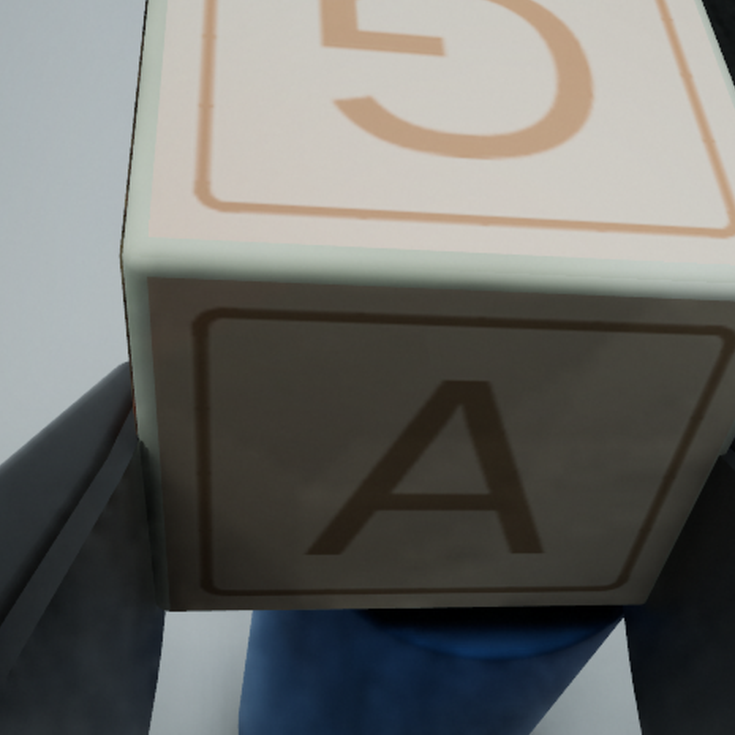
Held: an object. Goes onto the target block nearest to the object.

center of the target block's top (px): [482, 457]
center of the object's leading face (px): [397, 428]
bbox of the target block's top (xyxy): [274, 291, 678, 657]
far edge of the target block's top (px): [534, 303]
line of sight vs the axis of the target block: 31°
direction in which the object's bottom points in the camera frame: [-0.18, 0.64, 0.75]
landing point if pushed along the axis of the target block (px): [389, 454]

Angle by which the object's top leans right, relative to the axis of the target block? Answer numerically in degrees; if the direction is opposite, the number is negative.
-3

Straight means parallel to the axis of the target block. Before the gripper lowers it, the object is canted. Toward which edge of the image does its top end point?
Left

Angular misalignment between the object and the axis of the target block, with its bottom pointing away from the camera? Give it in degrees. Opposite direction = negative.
-7

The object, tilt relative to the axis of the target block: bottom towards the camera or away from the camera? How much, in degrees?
7° towards

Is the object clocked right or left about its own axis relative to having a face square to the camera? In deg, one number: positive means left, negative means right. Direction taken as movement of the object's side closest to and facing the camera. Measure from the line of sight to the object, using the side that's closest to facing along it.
-13

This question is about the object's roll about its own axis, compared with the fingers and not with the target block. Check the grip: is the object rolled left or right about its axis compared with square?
right

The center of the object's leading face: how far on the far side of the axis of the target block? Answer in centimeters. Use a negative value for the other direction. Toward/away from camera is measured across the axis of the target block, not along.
-0.2

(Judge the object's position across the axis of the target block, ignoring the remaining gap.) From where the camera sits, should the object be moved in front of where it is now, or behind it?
behind
